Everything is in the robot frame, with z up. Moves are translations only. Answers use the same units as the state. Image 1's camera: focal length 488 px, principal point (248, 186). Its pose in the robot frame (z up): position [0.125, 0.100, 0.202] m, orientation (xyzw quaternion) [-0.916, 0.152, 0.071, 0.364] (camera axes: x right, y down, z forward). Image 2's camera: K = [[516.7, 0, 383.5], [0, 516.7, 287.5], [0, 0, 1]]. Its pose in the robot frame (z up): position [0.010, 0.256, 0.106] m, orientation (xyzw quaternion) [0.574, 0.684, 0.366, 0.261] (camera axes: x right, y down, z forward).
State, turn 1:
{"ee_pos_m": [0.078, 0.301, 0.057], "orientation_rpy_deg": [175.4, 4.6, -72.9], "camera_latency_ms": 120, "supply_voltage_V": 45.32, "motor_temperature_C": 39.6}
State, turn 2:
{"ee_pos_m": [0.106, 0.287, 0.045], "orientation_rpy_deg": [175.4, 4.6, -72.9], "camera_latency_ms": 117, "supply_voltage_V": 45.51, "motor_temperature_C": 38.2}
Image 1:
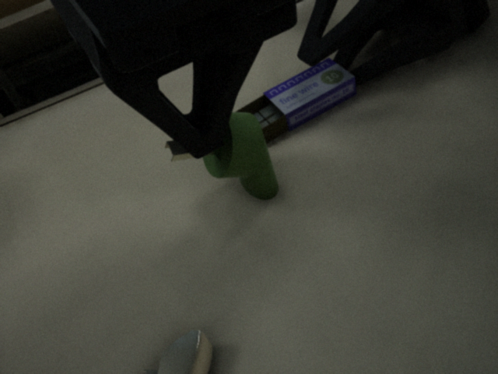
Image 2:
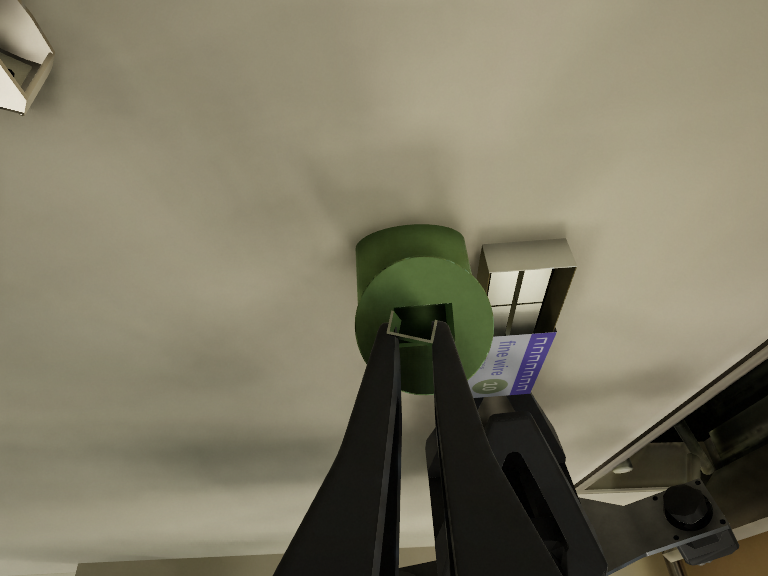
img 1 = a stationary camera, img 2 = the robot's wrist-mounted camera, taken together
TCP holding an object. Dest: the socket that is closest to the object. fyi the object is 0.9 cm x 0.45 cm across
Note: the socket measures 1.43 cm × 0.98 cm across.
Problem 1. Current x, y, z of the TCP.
[0.106, 0.287, 0.045]
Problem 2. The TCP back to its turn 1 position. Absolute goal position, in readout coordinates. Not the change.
[0.078, 0.301, 0.057]
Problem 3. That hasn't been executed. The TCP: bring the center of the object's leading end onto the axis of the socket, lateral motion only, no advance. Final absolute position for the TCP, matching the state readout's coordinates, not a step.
[0.104, 0.289, 0.044]
